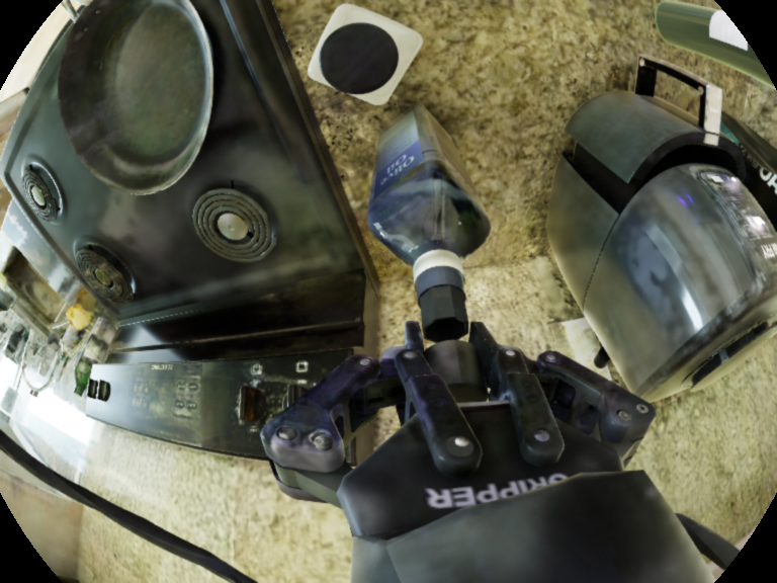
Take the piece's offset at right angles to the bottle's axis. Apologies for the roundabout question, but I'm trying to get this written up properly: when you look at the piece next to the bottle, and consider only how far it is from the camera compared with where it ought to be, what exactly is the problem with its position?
It's too far from the camera

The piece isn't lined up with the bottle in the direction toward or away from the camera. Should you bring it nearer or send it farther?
Nearer

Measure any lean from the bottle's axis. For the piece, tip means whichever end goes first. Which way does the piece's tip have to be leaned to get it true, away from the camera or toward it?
Toward
